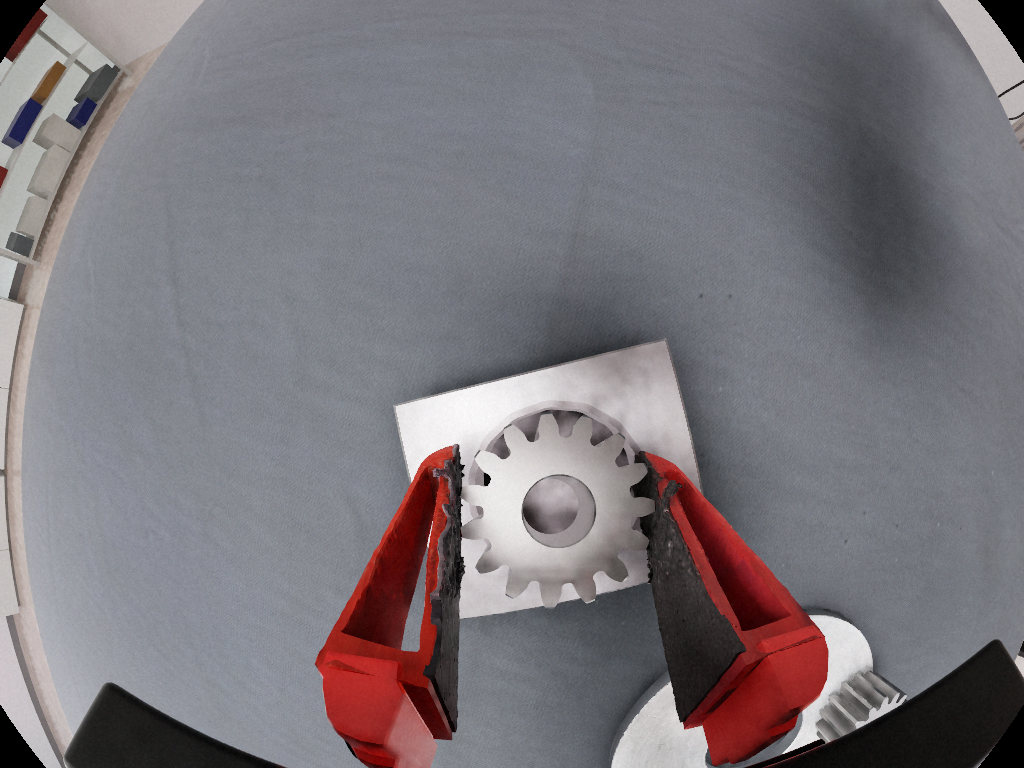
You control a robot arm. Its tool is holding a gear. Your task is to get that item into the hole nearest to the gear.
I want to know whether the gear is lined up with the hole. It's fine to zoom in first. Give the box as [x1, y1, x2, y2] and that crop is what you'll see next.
[360, 330, 690, 660]
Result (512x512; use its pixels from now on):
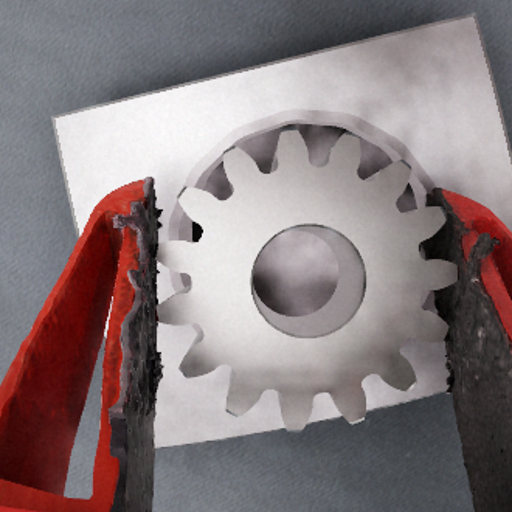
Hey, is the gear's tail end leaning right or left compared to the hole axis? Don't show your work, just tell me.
right
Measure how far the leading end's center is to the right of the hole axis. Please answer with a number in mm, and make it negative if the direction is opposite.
-2
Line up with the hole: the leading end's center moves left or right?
right
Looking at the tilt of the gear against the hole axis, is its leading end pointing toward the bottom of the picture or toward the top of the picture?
down
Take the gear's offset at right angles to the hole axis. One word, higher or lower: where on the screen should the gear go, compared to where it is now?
higher
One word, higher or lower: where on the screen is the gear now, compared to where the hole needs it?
lower
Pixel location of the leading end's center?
(295, 273)
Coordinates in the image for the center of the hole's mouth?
(308, 250)
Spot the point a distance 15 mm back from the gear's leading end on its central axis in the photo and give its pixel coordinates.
(302, 277)
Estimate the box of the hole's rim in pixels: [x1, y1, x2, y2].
[178, 121, 436, 374]
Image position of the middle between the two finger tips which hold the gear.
(299, 222)
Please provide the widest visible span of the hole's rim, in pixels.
259
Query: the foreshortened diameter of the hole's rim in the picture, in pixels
252
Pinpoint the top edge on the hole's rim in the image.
(308, 118)
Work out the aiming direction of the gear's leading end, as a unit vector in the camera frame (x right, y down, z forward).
[0.02, 0.25, 0.97]
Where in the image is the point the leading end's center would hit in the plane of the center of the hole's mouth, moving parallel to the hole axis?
(295, 269)
